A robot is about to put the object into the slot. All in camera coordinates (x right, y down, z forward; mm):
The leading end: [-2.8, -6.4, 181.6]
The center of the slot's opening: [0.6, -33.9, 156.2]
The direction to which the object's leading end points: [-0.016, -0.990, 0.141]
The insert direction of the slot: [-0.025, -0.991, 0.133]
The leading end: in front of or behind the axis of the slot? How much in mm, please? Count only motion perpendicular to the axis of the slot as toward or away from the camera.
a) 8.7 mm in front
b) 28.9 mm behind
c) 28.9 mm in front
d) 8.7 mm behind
b
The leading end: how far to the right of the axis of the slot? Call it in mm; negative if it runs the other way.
-3.9
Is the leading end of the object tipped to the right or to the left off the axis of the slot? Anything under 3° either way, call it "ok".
ok
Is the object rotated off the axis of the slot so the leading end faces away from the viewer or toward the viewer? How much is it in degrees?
0°
